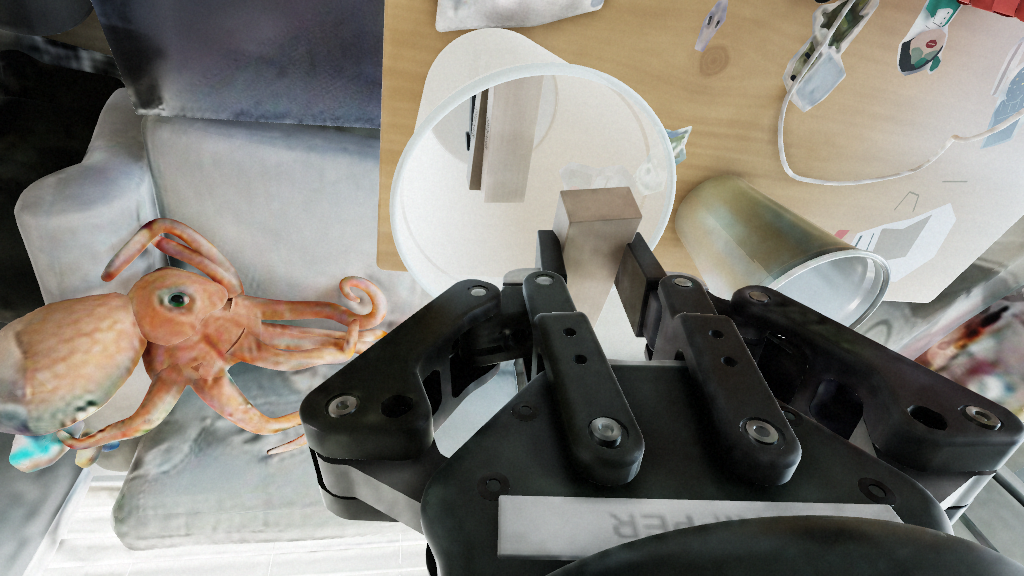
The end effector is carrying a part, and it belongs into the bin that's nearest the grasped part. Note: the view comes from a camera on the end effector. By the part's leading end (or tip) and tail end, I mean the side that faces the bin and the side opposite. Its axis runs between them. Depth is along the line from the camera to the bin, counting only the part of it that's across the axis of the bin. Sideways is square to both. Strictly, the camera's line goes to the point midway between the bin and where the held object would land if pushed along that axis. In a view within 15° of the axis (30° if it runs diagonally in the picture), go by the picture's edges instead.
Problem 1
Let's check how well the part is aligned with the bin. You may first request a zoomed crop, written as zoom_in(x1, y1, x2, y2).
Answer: zoom_in(300, 0, 790, 490)
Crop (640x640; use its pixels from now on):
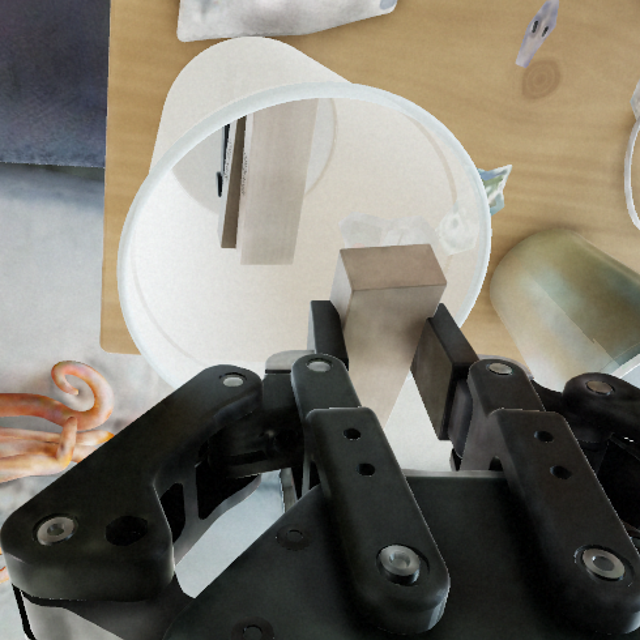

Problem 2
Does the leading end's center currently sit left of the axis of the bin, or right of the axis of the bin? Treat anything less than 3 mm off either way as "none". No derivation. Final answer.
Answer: Right

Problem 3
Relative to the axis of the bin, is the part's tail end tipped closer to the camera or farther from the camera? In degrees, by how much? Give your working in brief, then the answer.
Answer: Leading end at (358, 337)
10 mm back along its center line: (366, 362)
If it were straight, that would be at (368, 357)
The difference has a component of 5.4 px farther from the camera
At about 2.43 px/mm, that's 5.4 / 2.43 = 2.2 mm
Its tail end leans asin(2.2 / 10) = 13° that way, so its leading end points closer to the camera
Final answer: Farther, 13 deg

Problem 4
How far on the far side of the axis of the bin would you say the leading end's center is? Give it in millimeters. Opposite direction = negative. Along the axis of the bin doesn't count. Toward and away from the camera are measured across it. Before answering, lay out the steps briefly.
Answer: Leading end at (358, 337), bin at (311, 288)
Gap along the axis ≈ 12.4 mm
Pushed straight in, it lands at (348, 314)
Its miss has a component of 38.3 px farther from the camera
Scale that way ≈ 2.53 px/mm
Offset = 38.3 / 2.53 = 15.1 mm
Final answer: 15.1
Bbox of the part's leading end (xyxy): [306, 242, 430, 405]
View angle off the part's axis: 54 deg
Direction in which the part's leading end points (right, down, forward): [-0.16, -0.81, 0.56]
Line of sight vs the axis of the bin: 35 deg
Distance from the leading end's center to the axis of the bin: 16.9 mm
